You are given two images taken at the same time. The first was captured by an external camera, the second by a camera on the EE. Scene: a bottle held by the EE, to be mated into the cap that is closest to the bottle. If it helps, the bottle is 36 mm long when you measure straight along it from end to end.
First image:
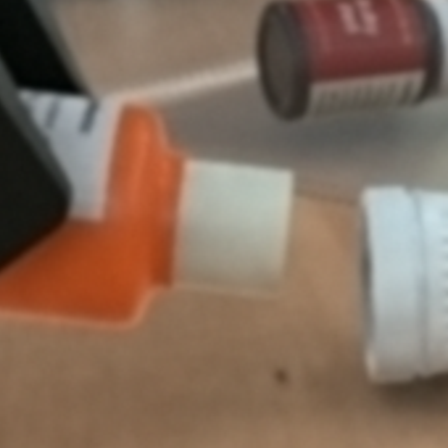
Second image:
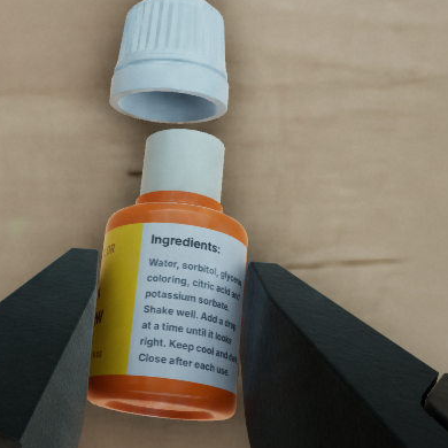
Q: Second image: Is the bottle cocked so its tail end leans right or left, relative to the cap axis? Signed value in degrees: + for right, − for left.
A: -1
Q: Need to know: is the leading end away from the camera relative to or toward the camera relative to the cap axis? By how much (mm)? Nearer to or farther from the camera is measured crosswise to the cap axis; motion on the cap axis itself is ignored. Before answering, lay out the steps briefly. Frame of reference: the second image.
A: The second image: leading end at (185, 145), cap at (167, 107)
The first image: leading end at (284, 235), cap at (367, 285)
Let g be the gap along the axis, d the offset away from the second image's camera, and s the offset to the right in the second image
s ≈ 2.8 mm
In the second image it looks 5.1 mm out along the axis: 0.96 g + 0.29 d = 5.1
In the first image it looks -4.7 mm across the axis (down is positive): 0.95 d + 0.3 s = -4.7
Solving: g = 7.1 mm, d = -5.8 mm
=> toward, 5.8 mm
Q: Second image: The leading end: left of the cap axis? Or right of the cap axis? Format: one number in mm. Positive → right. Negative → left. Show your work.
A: Leading end at (185, 145), cap at (167, 107)
Gap along the axis ≈ 7.1 mm
Pushed straight in, it lands at (188, 96)
Its miss has a component of 19.9 px right
Scale that way ≈ 7.06 px/mm
Offset = 19.9 / 7.06 = 2.8 mm
=> 2.8
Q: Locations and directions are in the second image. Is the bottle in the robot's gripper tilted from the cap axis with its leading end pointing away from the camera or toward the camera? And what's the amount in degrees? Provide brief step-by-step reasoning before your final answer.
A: If it were straight, the bottle would be seen about 75° from end-on
It's seen about 66° from end-on
Its tail end leans 75 - 66 = 9° toward the camera, so its leading end points away from the camera
=> away, 9°
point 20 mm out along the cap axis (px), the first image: (141, 296)
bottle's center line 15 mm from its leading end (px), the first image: (109, 214)
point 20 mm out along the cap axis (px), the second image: (157, 242)
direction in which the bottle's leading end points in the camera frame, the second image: [0.12, -0.94, 0.31]
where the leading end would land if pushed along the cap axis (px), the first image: (368, 231)
